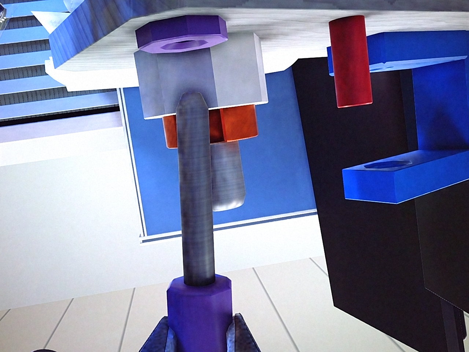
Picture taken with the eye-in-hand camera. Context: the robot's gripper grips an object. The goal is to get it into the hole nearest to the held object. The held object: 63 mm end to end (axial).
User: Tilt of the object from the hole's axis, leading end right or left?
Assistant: Right

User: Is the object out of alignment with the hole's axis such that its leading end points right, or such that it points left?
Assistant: Right
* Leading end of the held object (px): [191, 92]
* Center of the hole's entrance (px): [183, 45]
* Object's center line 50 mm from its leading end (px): [201, 319]
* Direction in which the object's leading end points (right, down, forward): [-0.04, -1.00, -0.09]
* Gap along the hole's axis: 10.2 mm
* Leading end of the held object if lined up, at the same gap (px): [190, 93]
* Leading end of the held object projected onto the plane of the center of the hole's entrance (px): [184, 43]
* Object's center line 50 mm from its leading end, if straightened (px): [223, 313]
